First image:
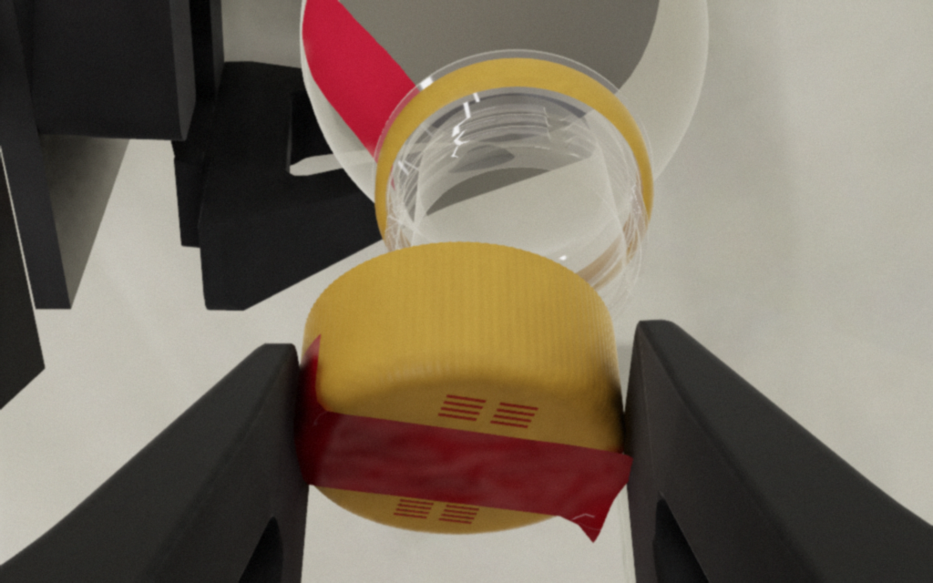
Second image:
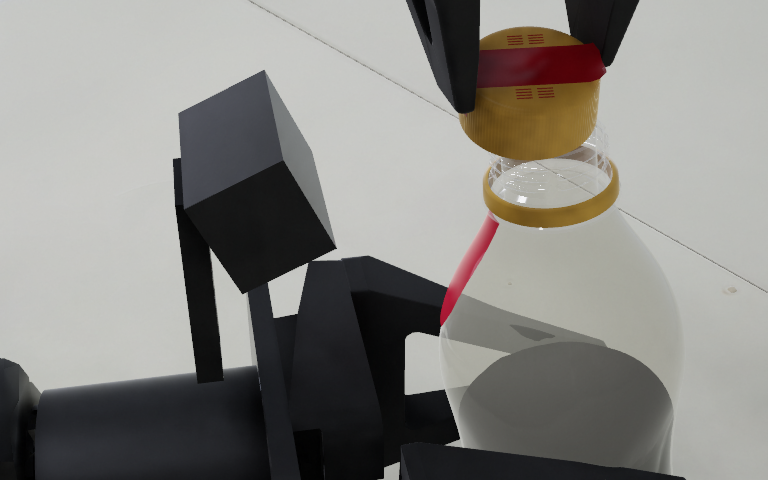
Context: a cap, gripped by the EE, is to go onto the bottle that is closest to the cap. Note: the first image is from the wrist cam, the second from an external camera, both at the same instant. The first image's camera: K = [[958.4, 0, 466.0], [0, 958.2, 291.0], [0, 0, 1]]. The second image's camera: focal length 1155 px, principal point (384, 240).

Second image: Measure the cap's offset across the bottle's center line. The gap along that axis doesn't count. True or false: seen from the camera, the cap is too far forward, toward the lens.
True
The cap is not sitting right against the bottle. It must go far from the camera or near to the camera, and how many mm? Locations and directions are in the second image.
Far from the camera, by 6 mm.
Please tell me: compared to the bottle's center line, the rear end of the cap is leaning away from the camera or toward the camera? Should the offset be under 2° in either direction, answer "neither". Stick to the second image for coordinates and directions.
toward
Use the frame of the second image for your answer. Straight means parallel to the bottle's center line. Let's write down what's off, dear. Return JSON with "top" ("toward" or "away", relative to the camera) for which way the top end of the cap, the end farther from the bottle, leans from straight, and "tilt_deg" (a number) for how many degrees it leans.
{"top": "toward", "tilt_deg": 12.6}
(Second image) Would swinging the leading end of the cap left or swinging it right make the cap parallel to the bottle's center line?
right
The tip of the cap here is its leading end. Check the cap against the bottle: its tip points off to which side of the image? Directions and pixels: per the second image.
Left
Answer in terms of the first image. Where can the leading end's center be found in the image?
(459, 347)
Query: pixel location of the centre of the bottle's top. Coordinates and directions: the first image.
(518, 265)
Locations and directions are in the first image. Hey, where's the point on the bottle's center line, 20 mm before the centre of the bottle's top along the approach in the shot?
(525, 399)
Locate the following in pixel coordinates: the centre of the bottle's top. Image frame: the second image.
(547, 130)
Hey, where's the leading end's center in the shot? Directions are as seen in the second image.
(527, 112)
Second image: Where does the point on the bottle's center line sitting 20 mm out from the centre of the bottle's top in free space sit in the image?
(541, 48)
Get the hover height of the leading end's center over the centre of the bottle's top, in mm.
8
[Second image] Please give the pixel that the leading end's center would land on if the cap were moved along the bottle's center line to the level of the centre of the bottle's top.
(529, 145)
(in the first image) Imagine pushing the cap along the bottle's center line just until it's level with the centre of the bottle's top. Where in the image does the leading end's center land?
(460, 298)
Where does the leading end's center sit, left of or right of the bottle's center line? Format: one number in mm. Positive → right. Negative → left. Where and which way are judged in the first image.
-6
